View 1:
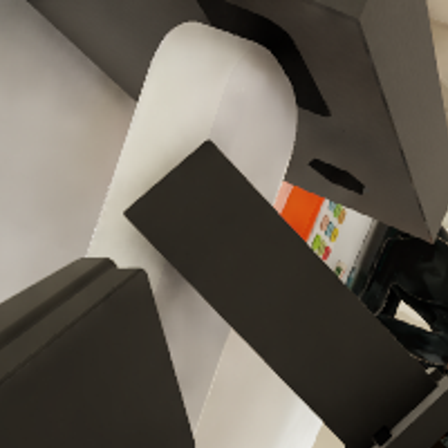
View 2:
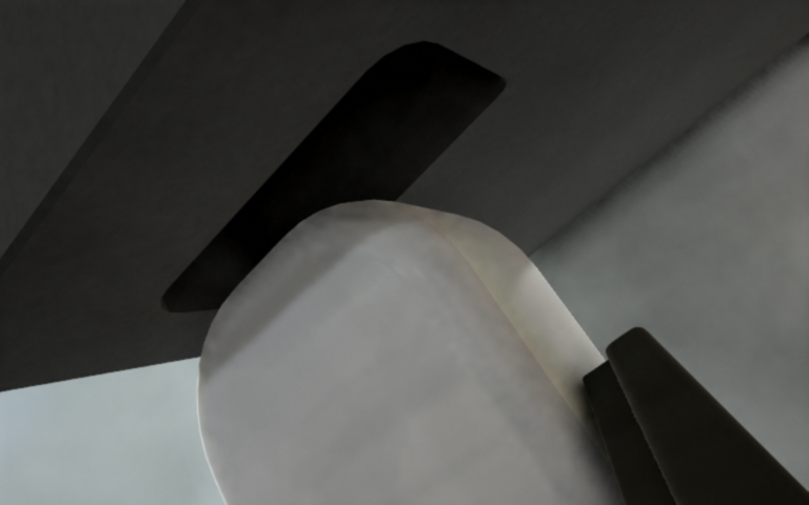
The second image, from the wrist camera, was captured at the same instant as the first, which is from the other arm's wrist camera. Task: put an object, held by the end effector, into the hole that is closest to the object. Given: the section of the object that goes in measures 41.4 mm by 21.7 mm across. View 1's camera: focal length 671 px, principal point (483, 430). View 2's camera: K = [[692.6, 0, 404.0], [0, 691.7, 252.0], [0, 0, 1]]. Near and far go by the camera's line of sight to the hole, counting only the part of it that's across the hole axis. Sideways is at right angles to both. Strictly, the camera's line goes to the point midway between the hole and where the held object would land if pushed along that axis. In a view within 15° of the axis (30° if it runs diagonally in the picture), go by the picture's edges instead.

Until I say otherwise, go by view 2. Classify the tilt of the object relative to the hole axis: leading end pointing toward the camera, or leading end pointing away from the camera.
away
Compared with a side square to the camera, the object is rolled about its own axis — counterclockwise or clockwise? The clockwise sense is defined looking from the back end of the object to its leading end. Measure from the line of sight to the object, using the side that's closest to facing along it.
counterclockwise
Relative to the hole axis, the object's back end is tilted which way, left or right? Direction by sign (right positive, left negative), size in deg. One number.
-0.4
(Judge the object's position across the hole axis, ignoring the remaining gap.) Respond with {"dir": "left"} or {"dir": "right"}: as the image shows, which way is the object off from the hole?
{"dir": "left"}
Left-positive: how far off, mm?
6.7 mm
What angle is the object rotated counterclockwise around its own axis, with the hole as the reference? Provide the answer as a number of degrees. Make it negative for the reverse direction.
-1.2
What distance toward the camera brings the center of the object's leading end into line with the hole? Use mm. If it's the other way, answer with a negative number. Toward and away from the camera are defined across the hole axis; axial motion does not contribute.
4.7
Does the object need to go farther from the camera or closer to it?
Closer to the camera, by 4.7 mm.
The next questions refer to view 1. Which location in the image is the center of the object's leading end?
(249, 53)
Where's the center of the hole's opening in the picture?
(267, 61)
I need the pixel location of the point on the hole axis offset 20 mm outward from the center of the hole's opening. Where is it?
(237, 132)
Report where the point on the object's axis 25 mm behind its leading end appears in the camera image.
(216, 150)
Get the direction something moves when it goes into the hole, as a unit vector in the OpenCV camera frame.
[0.39, -0.92, 0.00]
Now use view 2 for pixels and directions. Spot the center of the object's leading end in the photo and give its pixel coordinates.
(305, 260)
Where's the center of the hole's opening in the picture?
(333, 198)
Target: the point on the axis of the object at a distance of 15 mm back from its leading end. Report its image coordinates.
(365, 361)
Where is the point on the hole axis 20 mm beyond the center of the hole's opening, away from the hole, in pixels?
(422, 338)
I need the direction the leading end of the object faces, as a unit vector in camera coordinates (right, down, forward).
[-0.51, -0.78, 0.37]
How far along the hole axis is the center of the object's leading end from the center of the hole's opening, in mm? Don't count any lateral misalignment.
3.0 mm
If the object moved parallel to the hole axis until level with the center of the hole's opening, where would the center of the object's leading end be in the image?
(294, 240)
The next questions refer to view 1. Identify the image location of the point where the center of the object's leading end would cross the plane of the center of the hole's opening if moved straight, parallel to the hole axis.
(254, 41)
